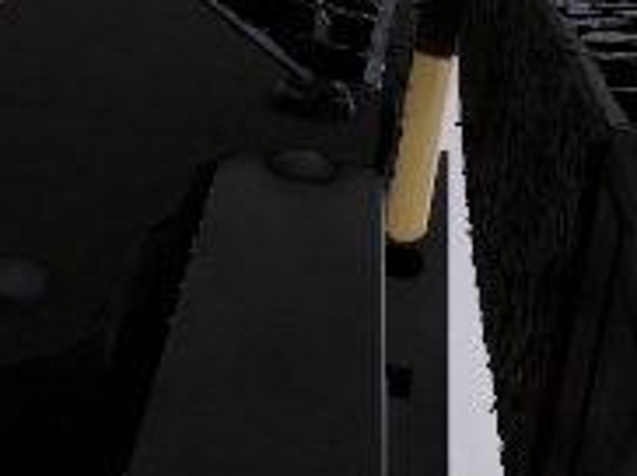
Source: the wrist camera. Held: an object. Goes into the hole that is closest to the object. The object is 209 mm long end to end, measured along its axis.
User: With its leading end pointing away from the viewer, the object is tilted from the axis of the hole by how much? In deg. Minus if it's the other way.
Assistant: -6

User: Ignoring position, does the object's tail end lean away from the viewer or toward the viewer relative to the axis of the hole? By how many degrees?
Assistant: 6° away

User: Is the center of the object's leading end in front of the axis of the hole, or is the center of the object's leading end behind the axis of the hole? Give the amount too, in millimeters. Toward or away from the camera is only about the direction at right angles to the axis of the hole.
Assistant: 3.3 mm behind

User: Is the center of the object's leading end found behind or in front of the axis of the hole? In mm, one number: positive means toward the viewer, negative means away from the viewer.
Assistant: -3.3

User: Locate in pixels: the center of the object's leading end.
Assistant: (401,232)

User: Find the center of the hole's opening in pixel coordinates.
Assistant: (397,261)

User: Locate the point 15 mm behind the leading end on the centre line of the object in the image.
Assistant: (422,115)

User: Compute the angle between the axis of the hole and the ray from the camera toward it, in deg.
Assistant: 54

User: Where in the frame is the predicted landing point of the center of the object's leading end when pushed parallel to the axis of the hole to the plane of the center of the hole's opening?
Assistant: (400,244)

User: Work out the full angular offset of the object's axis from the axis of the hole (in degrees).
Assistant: 6
